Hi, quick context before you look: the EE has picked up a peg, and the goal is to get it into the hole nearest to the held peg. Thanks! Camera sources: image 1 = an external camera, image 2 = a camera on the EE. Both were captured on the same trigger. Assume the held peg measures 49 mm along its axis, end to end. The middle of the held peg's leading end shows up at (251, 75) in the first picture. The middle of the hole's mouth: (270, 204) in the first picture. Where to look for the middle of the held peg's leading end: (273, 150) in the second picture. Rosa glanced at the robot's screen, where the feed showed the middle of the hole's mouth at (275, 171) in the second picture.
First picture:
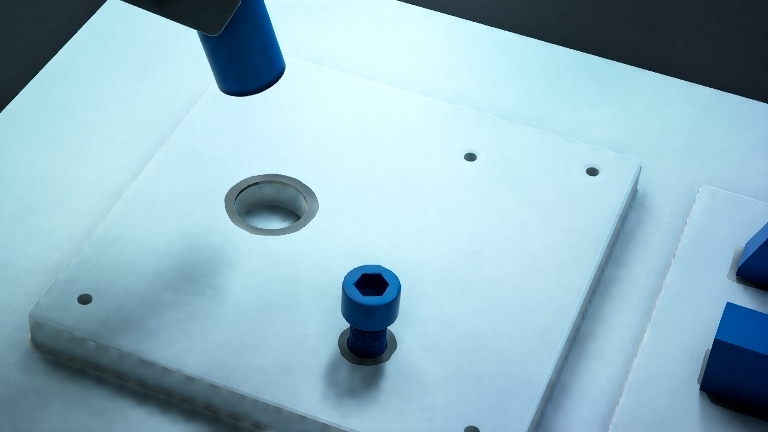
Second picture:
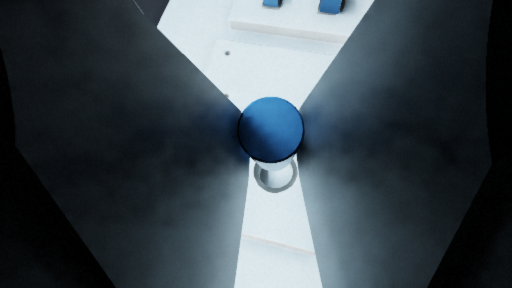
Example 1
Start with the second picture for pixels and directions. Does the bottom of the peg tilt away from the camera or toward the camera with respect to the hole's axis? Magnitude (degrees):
Away, 17°
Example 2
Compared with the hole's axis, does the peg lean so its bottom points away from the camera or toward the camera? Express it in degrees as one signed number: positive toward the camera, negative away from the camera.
-17
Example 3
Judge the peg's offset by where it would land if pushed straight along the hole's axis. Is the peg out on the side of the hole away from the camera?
No
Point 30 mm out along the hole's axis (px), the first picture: (272, 104)
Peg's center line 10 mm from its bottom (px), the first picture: (238, 39)
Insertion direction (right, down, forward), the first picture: [-0.06, 0.74, 0.68]
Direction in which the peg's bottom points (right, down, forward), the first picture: [0.23, 0.73, 0.65]
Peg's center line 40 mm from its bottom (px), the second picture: (271, 135)
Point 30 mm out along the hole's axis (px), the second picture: (272, 147)
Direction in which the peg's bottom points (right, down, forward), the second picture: [0.07, 0.12, 0.99]
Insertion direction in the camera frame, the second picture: [0.09, 0.40, 0.91]
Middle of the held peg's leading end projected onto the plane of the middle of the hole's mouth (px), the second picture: (276, 180)
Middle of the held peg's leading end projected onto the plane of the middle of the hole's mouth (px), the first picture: (251, 202)
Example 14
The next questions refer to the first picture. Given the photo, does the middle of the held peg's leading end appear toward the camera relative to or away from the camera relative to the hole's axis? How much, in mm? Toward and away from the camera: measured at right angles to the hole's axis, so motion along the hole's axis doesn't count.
Away, 0.4 mm
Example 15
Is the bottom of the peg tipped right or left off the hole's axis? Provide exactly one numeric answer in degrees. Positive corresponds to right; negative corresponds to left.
17
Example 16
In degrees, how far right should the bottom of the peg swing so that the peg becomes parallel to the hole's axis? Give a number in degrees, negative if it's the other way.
-17
